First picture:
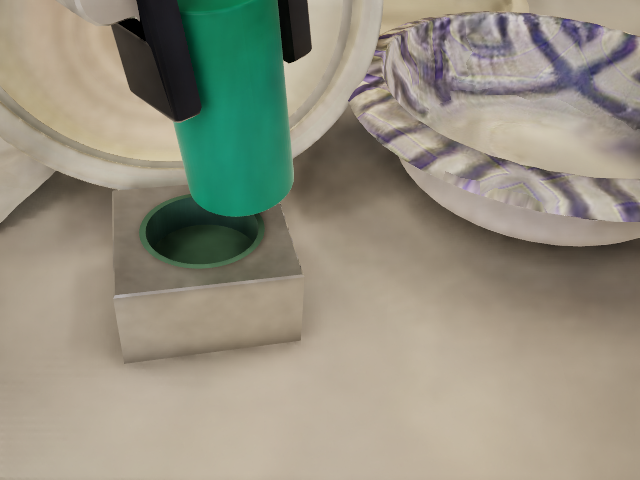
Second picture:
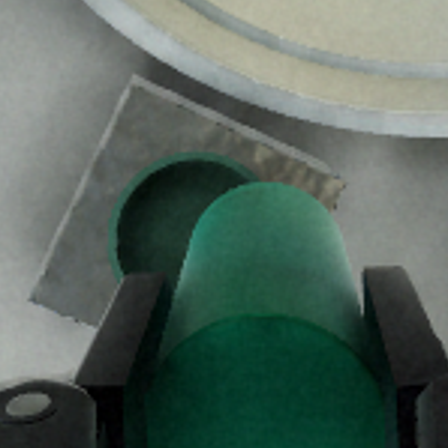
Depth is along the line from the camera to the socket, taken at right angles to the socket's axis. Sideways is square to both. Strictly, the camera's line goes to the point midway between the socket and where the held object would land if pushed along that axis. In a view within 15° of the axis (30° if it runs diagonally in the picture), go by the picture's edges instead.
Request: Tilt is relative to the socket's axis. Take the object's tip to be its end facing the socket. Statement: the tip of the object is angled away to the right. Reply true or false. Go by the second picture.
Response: true

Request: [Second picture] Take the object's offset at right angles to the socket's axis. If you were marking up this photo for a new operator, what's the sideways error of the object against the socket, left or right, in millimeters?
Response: Right, 11.4 mm

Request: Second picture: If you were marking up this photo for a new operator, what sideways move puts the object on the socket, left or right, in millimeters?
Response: Left, 11.4 mm

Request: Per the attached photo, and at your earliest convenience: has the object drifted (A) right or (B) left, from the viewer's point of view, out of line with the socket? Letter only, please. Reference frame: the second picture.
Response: A

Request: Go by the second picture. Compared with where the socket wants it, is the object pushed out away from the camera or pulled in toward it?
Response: Pushed out

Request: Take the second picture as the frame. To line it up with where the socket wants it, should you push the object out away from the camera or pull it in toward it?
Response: Pull in
